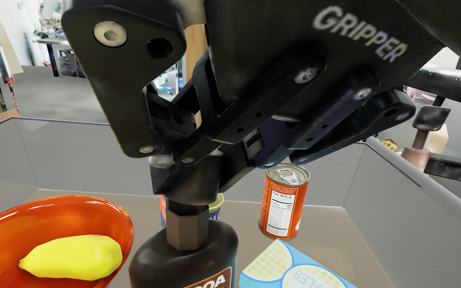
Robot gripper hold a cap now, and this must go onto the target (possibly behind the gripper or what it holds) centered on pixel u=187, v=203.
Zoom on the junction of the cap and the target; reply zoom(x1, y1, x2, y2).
zoom(140, 150, 240, 250)
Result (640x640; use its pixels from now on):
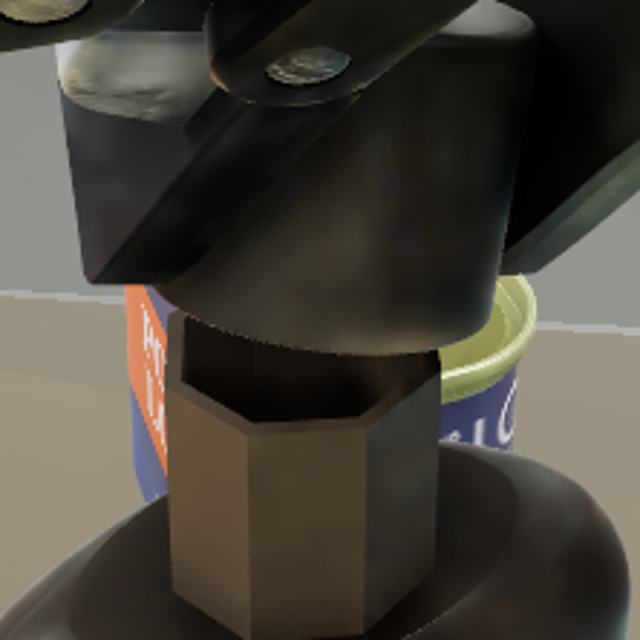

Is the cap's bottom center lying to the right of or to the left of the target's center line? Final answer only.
right

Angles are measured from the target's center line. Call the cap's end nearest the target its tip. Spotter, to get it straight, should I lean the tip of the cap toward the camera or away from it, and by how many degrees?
Away from the camera, 16.8°

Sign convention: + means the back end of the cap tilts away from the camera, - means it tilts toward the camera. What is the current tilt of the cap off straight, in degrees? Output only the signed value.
+16.8

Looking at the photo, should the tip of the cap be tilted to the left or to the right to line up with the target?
To the right.

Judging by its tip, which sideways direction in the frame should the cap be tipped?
Right
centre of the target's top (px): (302, 341)
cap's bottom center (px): (320, 289)
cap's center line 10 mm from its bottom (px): (339, 179)
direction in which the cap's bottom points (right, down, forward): [-0.18, 0.98, 0.12]
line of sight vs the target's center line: 52.5 degrees
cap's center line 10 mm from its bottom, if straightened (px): (320, 192)
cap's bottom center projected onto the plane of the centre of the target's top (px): (320, 335)
